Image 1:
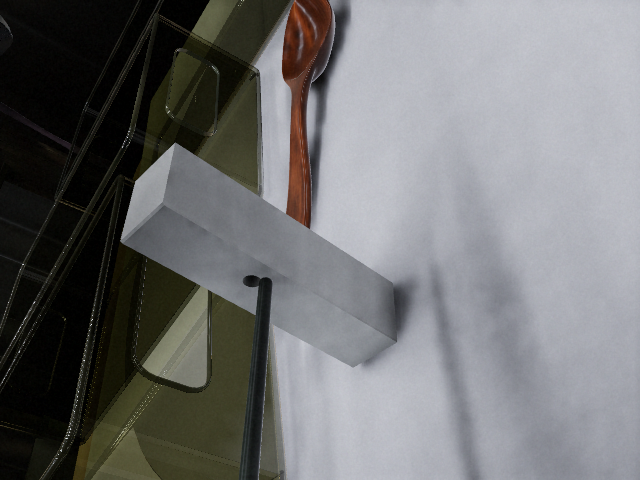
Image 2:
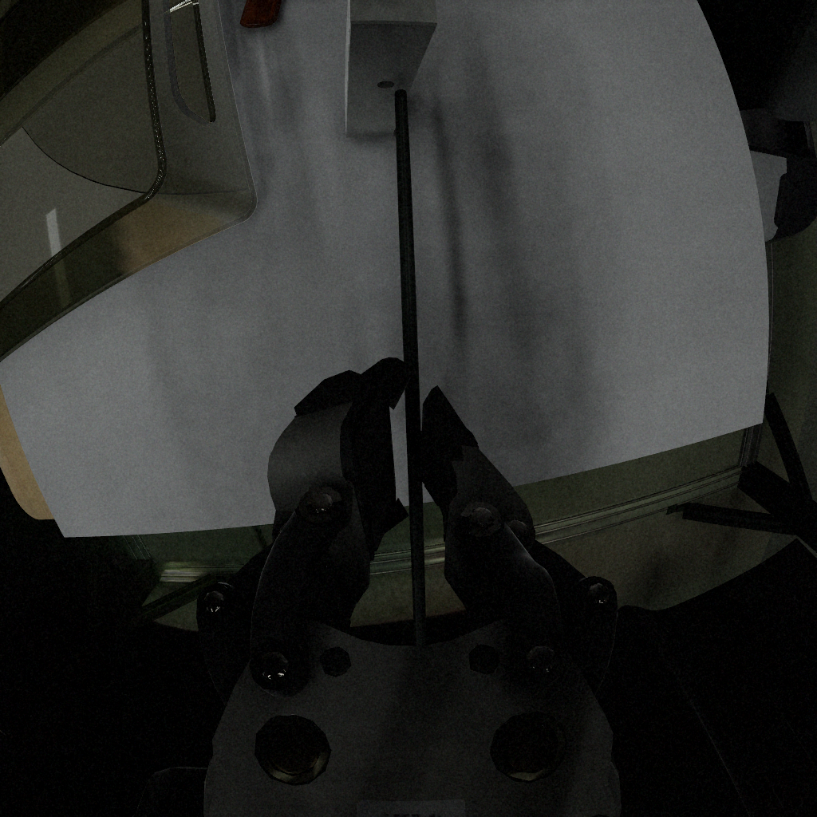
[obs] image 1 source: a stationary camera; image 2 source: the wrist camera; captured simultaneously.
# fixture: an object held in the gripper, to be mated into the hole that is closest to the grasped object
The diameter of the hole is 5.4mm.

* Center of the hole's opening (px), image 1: [251, 281]
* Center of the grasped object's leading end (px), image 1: [266, 279]
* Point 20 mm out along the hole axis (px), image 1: [247, 339]
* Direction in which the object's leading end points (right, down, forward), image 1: [0.02, -0.73, 0.68]
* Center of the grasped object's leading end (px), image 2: [400, 90]
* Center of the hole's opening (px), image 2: [385, 84]
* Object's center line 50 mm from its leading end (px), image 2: [406, 237]
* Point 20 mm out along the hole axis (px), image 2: [388, 140]
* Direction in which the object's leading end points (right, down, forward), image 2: [-0.04, -0.95, -0.32]
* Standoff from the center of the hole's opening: 1 mm
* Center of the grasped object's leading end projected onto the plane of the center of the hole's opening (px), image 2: [400, 86]
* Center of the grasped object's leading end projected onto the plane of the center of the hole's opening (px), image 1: [266, 275]

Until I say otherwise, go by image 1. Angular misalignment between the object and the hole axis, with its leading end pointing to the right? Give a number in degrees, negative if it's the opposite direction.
1

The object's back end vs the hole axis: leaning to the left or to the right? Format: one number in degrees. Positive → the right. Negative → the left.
-1

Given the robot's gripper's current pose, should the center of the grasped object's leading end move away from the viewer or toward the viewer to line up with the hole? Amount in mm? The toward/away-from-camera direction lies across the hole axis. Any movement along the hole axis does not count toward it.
Away, 3 mm

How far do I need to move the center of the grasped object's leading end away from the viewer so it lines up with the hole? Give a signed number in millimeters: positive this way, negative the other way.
3

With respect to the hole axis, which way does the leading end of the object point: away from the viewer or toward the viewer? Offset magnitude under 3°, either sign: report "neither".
neither

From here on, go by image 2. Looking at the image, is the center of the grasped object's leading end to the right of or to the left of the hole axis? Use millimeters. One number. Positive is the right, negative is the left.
4

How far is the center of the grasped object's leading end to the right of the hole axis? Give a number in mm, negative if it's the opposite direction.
4
